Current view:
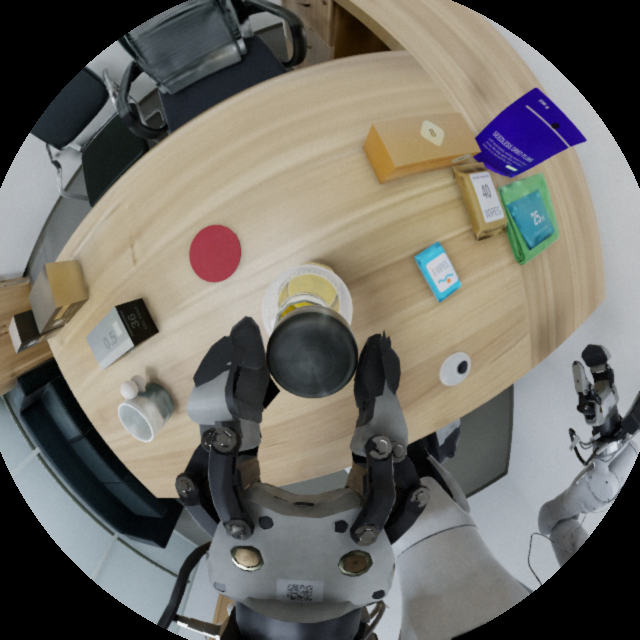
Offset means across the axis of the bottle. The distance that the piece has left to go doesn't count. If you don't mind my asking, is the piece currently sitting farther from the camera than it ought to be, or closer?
farther
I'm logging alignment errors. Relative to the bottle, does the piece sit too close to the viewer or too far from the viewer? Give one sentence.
It sits too far from the viewer.
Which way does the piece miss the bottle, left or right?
right
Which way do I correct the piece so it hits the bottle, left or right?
left
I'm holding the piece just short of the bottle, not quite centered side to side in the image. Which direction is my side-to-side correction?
Leftward.
